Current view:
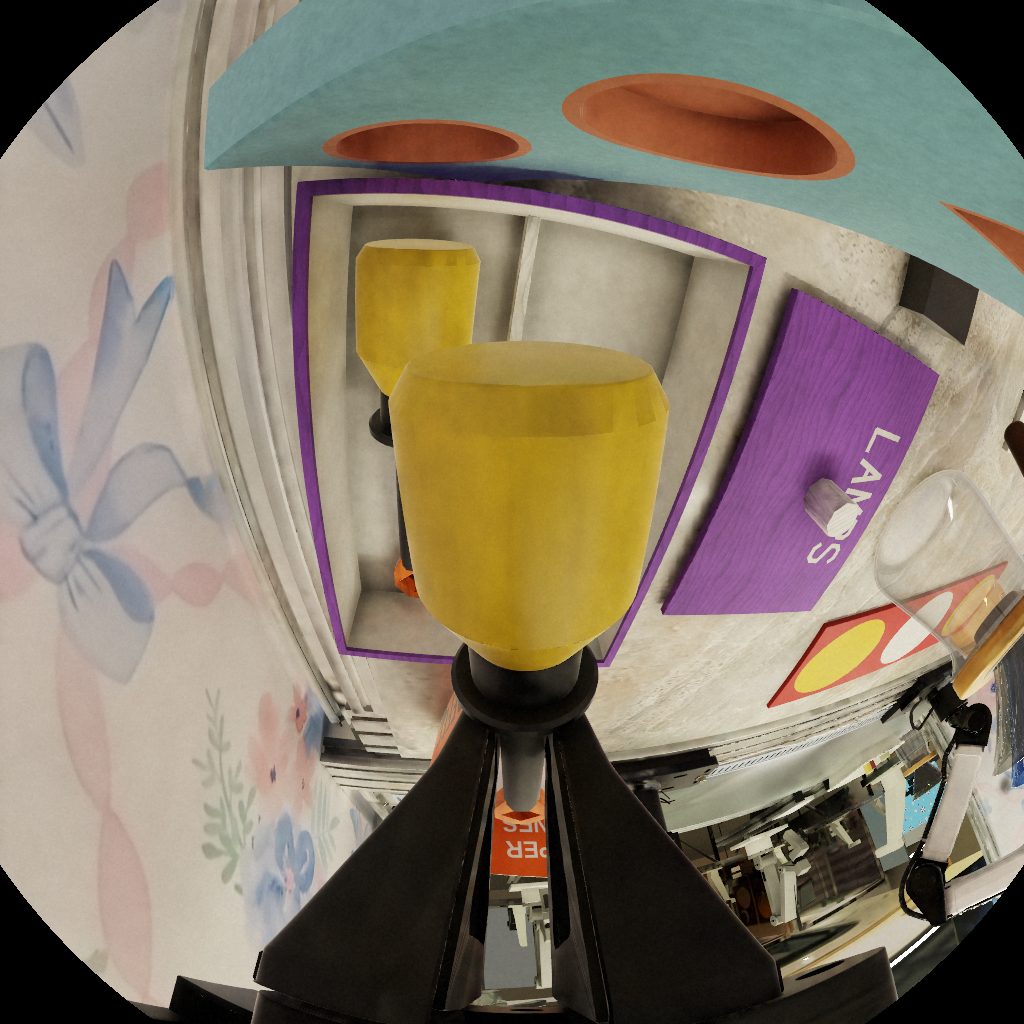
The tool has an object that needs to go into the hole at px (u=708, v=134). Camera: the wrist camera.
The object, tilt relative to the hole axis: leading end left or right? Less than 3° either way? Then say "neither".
left

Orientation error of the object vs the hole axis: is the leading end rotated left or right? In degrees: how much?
left, 5°

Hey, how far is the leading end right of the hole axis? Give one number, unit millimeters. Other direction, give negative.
-20

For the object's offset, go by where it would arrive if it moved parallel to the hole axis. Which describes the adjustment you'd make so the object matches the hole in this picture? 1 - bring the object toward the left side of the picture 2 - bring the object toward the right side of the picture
2

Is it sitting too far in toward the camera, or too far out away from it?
Too far in toward the camera

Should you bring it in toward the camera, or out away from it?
Out away from it

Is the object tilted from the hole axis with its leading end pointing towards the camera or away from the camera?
away

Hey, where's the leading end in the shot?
(529, 357)

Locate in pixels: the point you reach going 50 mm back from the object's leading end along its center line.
(525, 642)

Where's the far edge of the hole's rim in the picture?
(691, 160)

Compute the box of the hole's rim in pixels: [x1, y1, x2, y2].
[579, 82, 837, 175]

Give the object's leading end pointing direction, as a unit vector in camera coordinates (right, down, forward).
[-0.01, -0.86, -0.51]

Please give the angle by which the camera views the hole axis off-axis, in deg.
71°

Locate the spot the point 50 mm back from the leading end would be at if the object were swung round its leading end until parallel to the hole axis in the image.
(505, 627)

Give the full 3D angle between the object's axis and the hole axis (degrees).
6°
